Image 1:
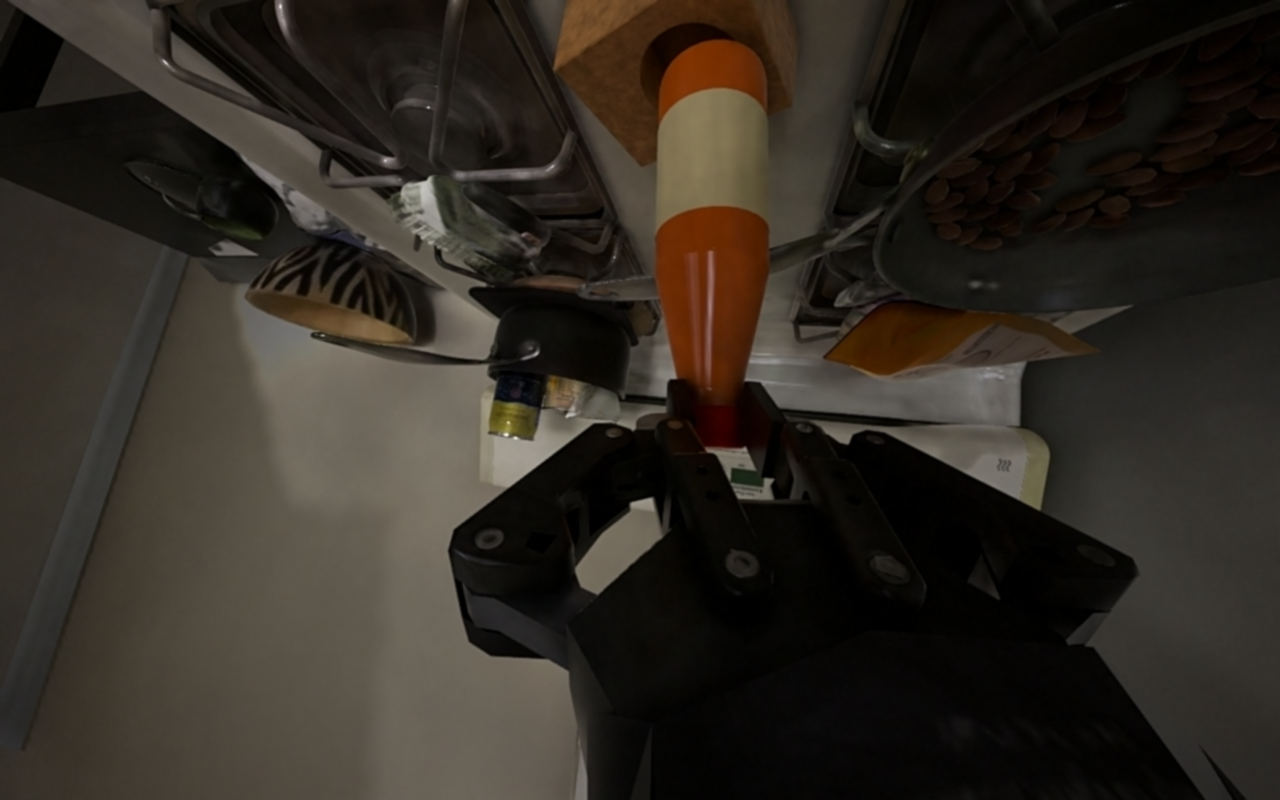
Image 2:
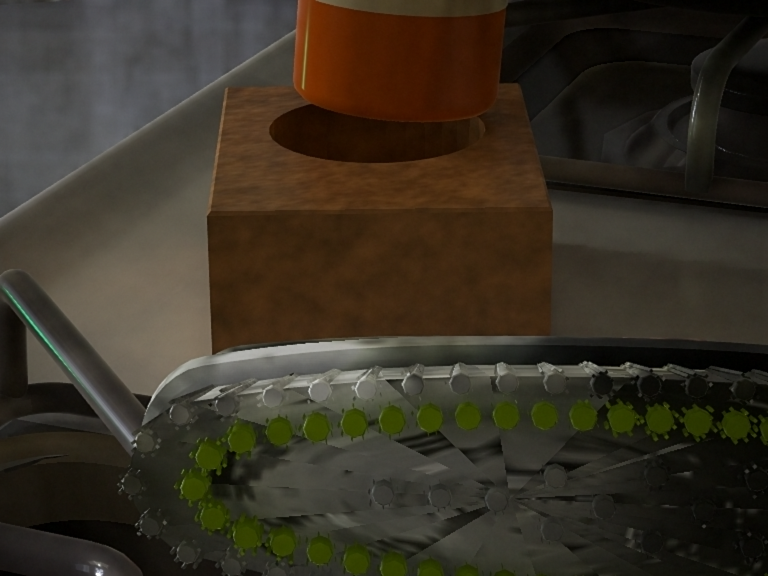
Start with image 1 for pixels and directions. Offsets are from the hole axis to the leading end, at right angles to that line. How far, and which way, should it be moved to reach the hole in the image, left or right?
9.1 mm left

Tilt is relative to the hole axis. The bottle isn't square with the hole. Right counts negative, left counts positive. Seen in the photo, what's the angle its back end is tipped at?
-6°

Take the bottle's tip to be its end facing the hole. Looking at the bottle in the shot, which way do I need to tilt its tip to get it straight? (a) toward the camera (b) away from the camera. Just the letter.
b

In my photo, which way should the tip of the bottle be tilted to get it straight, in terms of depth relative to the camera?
Away from the camera

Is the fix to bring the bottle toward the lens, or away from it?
Away from the lens, 1.1 mm.
